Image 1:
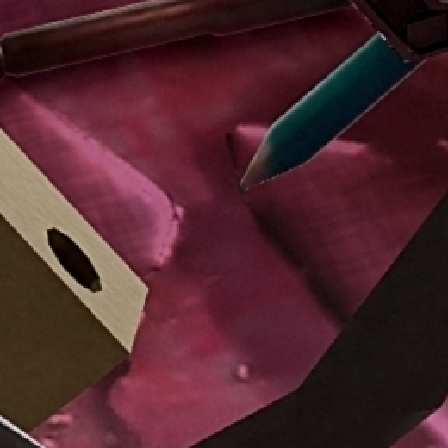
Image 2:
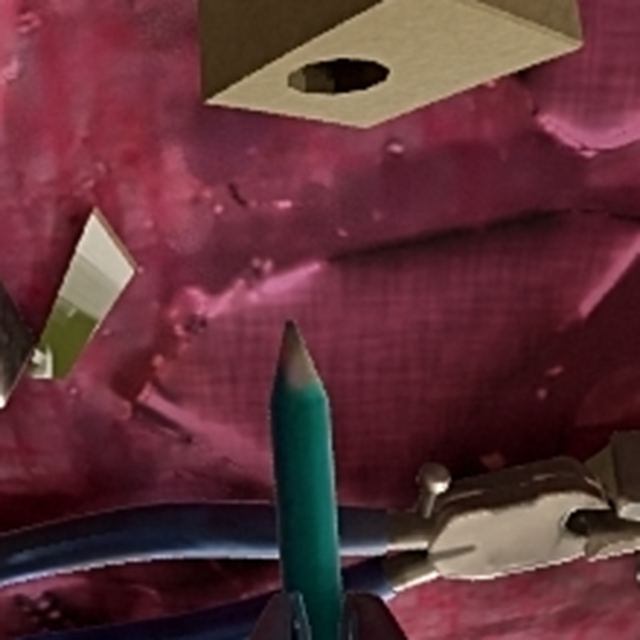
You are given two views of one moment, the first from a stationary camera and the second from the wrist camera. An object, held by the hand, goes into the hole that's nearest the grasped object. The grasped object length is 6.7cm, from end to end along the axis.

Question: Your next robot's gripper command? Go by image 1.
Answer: Swing the object's rear end 2° toward the bottom of the picture and 3° away from the viewer, pivoting on its leading end. Move the object 7 mm toward the top of the picture and 3 mm away from the viewer. Then slide it straight in.
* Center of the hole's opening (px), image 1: (74, 260)
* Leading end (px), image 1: (241, 187)
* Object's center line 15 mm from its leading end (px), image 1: (318, 121)
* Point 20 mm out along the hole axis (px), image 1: (173, 180)
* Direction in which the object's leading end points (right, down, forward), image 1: [-0.63, 0.65, 0.42]
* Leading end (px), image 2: (290, 321)
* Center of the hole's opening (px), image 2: (338, 77)
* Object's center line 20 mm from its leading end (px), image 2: (302, 496)
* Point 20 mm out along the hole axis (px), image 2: (351, 243)
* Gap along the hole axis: 28 mm
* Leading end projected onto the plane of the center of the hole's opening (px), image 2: (274, 87)
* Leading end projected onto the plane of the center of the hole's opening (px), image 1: (97, 301)
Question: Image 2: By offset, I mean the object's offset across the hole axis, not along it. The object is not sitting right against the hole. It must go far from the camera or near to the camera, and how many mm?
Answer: Near to the camera, by 2 mm.
